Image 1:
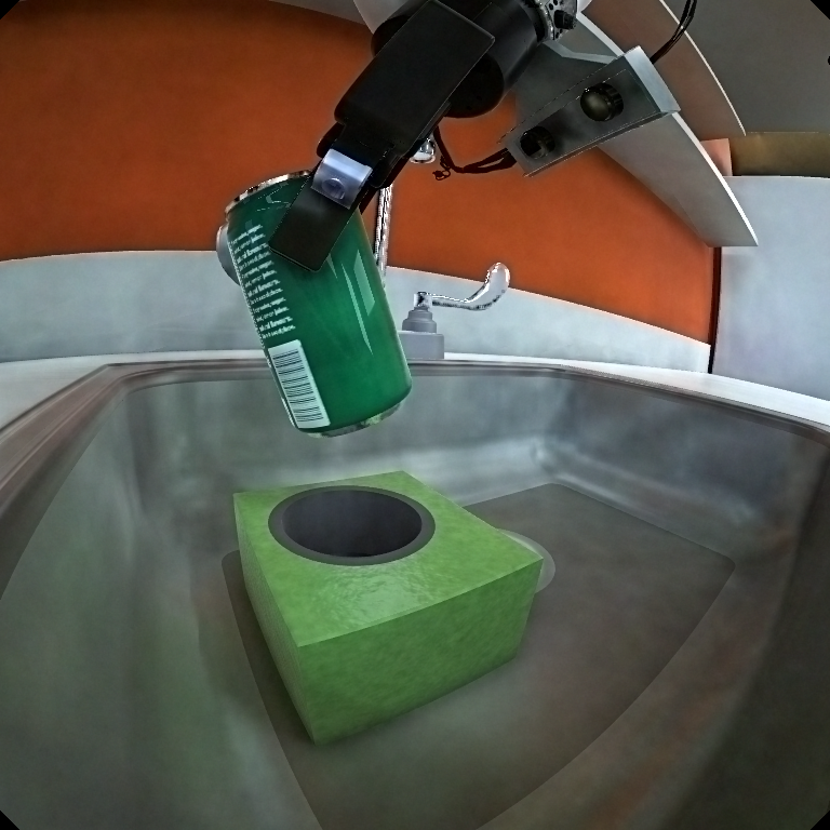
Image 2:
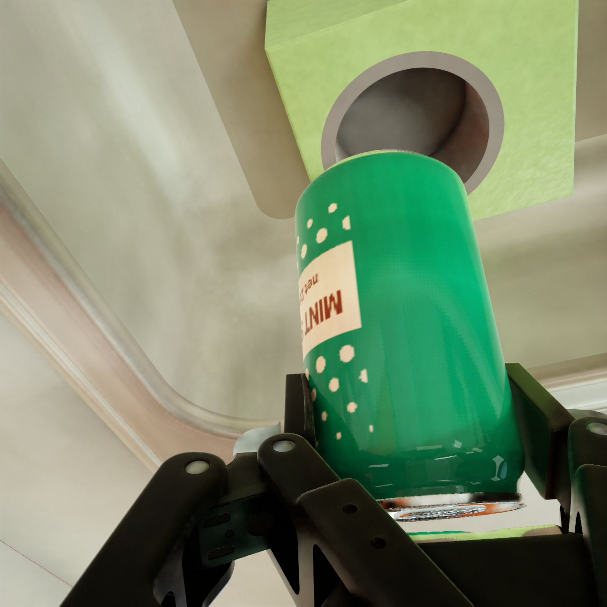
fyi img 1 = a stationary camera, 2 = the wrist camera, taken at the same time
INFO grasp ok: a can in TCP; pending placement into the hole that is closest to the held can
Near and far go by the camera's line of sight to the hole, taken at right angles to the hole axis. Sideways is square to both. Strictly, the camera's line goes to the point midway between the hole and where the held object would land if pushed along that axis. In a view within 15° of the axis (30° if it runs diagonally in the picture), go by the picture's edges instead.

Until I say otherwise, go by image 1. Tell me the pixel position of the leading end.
(356, 413)
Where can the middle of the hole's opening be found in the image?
(351, 518)
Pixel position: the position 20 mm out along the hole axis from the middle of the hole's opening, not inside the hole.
(352, 476)
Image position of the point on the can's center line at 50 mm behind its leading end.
(319, 308)
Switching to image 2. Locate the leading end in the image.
(376, 195)
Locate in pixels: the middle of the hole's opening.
(411, 145)
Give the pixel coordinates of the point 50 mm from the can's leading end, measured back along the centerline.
(396, 330)
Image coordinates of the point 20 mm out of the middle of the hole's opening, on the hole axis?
(420, 170)
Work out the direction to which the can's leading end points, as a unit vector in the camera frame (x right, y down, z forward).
[-0.06, -0.90, 0.42]
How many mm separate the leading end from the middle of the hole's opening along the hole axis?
42.5 mm
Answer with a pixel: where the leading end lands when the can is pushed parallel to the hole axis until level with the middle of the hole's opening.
(363, 138)
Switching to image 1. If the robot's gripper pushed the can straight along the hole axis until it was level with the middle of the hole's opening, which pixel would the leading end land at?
(353, 499)
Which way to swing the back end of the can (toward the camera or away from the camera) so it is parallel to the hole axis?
away
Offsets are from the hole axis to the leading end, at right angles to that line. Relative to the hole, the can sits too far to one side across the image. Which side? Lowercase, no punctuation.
right
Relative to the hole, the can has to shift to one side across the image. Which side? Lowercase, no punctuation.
left
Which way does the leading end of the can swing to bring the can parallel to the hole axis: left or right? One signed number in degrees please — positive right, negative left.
-21
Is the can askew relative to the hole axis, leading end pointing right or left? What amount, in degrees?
right, 21°
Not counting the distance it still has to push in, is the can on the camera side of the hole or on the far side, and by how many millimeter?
On the far side, 20.1 mm.
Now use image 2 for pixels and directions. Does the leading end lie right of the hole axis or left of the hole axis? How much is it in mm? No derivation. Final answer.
left, 17.3 mm
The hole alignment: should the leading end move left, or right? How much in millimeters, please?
right, 17.3 mm
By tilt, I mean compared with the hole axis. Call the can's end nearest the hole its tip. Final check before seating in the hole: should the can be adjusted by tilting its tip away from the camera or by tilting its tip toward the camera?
It should be adjusted by tilting its tip 21° away from the camera.
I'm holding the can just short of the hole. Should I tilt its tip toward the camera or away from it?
Away from the camera.
